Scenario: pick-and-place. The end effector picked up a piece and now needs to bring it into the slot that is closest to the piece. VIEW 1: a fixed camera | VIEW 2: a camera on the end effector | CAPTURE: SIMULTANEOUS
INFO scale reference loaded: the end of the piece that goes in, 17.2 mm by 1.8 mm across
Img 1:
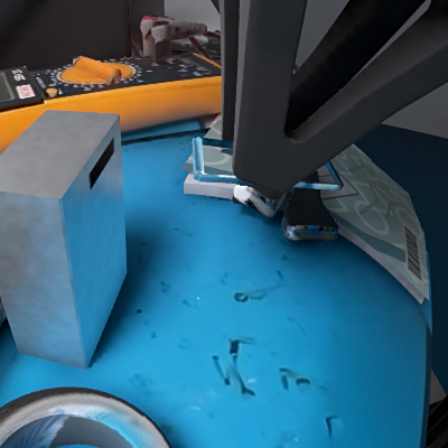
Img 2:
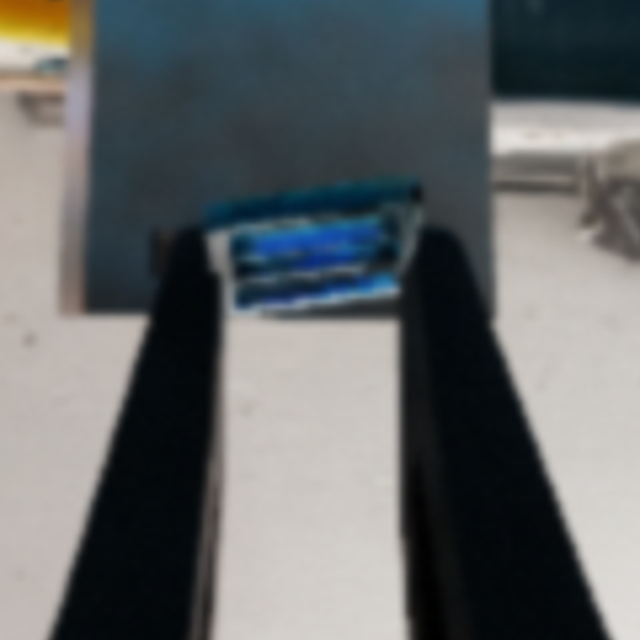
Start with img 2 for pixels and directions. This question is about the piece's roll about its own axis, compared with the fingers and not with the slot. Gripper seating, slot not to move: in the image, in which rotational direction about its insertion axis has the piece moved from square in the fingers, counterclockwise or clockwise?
Counterclockwise
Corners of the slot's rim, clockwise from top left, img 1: (113, 138), (113, 152), (91, 189), (89, 173)
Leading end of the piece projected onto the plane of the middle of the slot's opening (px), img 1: (101, 147)

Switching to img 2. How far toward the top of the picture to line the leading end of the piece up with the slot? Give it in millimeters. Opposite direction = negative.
4

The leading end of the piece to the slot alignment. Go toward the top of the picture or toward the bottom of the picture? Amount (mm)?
4 mm up
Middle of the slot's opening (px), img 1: (102, 162)

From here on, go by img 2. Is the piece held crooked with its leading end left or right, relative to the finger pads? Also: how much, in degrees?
3.3° left
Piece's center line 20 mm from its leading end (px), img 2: (337, 253)
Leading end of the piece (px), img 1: (193, 157)
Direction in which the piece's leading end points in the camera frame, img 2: [-0.07, 0.35, 0.94]
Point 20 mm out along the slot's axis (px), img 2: (303, 247)
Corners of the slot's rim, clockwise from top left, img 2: (158, 231), (344, 236), (344, 279), (157, 277)

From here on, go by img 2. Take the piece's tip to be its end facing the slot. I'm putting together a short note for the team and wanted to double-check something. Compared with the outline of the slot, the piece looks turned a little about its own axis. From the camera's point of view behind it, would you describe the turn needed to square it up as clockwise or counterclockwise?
Clockwise
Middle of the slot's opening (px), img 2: (252, 256)
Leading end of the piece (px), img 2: (312, 294)
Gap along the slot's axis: 24 mm
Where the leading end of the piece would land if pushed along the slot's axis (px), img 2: (249, 297)

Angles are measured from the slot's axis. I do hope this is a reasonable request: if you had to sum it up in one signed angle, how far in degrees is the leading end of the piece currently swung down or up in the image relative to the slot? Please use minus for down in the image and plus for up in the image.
-7.8°

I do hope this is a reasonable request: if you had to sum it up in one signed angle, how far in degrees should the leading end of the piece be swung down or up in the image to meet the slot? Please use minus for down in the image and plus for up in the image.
+7.8°
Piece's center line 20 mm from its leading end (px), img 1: (269, 169)
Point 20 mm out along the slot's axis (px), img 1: (177, 170)

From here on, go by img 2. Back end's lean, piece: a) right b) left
b

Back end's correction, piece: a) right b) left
a

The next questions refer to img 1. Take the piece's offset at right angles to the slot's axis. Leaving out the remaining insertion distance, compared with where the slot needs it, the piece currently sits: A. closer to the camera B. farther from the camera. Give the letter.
A

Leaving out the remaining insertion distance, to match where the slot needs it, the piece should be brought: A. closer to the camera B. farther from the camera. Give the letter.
B

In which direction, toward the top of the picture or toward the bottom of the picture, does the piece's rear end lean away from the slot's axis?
Down

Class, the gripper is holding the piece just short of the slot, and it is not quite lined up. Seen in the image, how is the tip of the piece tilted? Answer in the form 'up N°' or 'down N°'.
up 1.5°

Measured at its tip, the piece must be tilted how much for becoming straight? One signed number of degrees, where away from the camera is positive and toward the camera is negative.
+12.9°

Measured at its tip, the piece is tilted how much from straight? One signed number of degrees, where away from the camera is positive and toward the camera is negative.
-12.9°
